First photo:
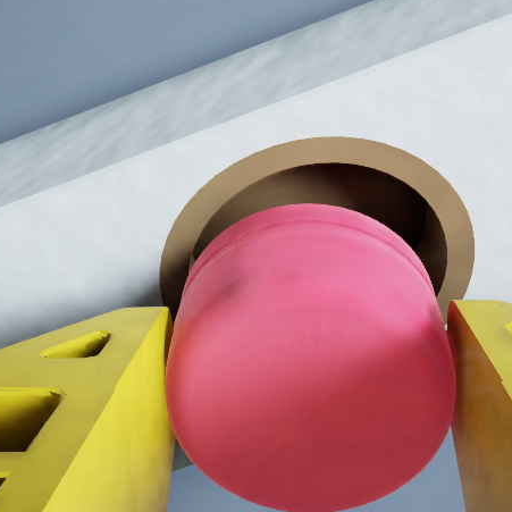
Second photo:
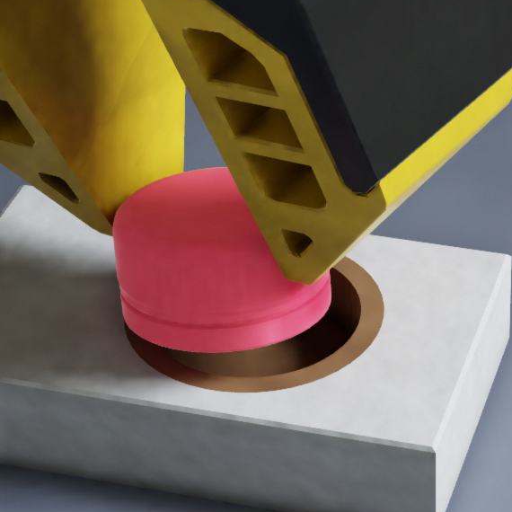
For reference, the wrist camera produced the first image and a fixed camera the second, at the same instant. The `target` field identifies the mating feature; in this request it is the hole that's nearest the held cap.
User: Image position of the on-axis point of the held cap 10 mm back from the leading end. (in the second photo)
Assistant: (222, 244)
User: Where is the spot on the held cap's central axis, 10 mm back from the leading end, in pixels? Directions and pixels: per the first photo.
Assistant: (309, 368)
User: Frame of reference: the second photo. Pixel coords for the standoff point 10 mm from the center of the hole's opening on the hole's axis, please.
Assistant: (250, 257)
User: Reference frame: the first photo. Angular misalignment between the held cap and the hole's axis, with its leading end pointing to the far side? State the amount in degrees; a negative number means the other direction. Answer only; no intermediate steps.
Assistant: 8
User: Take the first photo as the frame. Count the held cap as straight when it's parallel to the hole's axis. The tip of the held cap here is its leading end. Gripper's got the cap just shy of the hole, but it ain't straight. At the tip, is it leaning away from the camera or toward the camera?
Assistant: Away
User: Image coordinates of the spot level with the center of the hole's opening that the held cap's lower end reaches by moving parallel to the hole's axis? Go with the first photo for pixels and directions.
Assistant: (304, 299)
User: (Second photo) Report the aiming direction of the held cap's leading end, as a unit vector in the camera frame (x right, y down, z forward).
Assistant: [0.03, 0.88, 0.48]
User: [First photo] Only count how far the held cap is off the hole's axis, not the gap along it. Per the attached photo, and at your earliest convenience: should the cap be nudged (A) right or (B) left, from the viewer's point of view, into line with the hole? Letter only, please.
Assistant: A
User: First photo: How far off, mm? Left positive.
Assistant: 2.5 mm
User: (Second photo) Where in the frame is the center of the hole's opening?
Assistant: (254, 311)
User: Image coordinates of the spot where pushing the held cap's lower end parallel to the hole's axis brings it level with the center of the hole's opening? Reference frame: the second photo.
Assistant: (228, 320)
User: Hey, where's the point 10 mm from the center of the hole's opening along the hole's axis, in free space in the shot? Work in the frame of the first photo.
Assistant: (332, 331)
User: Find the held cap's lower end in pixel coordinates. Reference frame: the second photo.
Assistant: (227, 305)
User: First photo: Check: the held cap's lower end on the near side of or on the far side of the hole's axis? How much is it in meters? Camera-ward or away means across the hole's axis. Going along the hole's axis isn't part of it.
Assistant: 0.0036 m to the far side
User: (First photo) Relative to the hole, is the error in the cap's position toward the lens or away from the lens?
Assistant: Away from the lens
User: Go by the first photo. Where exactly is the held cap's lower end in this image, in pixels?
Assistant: (308, 315)
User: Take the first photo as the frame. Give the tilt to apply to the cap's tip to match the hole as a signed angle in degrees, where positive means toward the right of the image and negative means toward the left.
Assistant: -6°
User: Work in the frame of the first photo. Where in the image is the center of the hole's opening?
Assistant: (319, 273)
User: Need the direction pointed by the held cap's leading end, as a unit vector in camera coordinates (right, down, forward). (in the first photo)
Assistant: [0.02, -0.34, 0.94]
